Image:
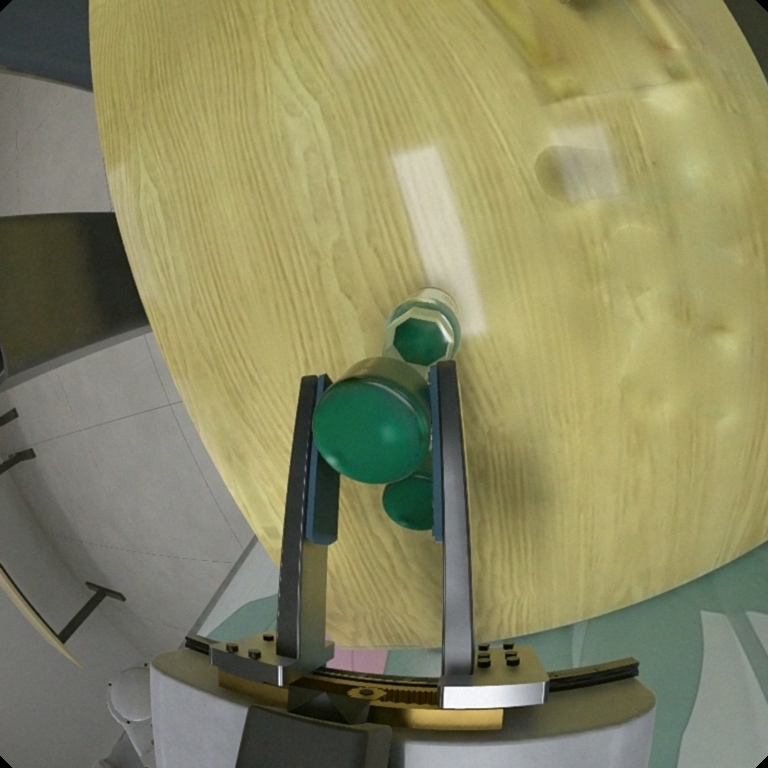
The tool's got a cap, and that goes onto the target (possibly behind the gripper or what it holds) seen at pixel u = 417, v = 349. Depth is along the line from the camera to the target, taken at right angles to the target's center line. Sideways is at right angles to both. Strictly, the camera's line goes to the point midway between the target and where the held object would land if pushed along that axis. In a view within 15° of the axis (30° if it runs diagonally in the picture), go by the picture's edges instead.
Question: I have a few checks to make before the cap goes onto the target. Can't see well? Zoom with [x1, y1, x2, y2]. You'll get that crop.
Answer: [260, 250, 500, 490]
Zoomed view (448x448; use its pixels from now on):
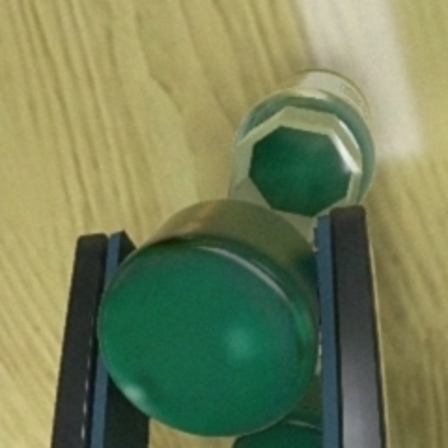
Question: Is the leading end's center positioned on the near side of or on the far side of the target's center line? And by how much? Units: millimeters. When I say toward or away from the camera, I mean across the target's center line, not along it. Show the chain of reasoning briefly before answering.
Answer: Leading end at (230, 289), target at (293, 185)
Gap along the axis ≈ 25.2 mm
Pushed straight on, it lands at (251, 244)
Its miss has a component of 71.3 px to the far side
Scale that way ≈ 4.49 px/mm
Offset = 71.3 / 4.49 = 15.9 mm
Final answer: 15.9 mm to the far side
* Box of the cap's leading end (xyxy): [139, 198, 324, 371]
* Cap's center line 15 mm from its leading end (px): (213, 324)
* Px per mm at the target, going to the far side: 4.6
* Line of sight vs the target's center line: 15°
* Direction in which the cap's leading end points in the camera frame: [0.18, -0.33, 0.93]
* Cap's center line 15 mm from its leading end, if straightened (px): (213, 325)
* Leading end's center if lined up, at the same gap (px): (280, 220)
